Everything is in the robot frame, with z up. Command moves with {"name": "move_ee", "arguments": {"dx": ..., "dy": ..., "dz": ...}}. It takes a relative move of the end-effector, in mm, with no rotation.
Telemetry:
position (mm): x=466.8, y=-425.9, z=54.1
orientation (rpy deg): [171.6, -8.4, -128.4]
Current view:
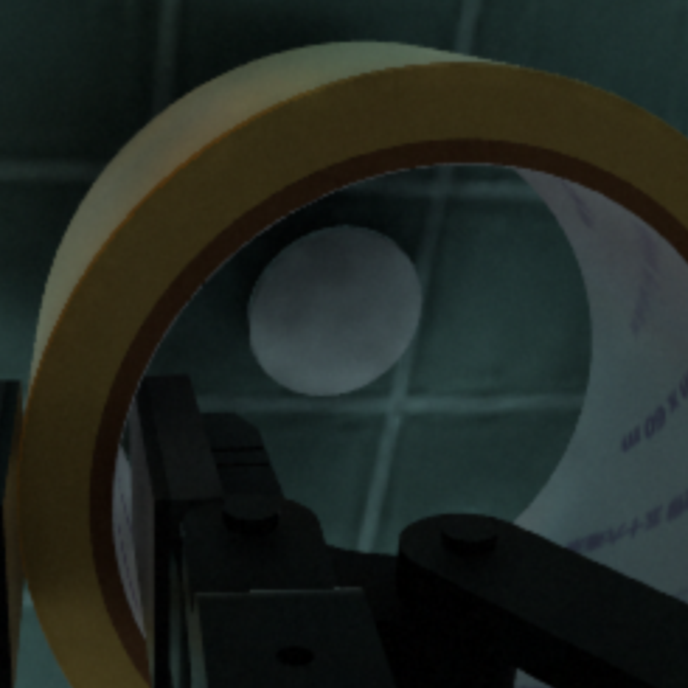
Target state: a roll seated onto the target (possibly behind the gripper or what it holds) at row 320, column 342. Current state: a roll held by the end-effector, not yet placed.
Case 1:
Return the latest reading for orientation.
[171.6, -8.4, -128.4]
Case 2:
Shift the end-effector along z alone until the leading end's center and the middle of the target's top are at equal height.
{"name": "move_ee", "arguments": {"dx": 0.0, "dy": 0.0, "dz": -12.7}}
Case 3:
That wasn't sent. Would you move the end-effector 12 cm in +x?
{"name": "move_ee", "arguments": {"dx": 120.0, "dy": 0.0, "dz": 0.0}}
